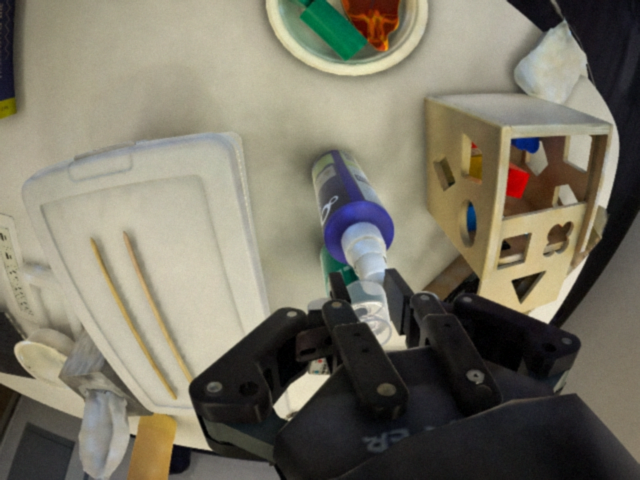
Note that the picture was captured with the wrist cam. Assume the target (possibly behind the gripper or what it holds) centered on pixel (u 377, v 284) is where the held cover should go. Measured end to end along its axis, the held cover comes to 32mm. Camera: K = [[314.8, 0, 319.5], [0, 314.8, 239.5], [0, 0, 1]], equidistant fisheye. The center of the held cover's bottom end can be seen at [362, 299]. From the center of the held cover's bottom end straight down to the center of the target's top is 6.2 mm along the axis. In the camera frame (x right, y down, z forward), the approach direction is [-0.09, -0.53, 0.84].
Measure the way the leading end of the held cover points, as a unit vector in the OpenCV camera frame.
[-0.03, -0.37, 0.93]

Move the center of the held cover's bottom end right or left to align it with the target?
Right

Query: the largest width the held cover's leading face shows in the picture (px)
47 px

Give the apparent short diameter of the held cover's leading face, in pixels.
38 px

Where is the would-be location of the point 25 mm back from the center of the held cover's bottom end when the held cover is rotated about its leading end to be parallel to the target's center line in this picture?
[372, 333]

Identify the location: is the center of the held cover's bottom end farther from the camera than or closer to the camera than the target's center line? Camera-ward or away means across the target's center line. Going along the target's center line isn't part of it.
Farther

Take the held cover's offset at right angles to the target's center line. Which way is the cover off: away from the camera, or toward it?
away

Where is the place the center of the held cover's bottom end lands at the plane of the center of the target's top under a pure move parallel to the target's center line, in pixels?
[360, 292]

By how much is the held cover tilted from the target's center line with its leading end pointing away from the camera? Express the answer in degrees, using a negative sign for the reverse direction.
11

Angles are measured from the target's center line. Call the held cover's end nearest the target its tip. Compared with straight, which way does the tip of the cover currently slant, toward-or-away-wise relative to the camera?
Away from the camera

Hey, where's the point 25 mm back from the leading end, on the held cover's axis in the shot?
[370, 326]
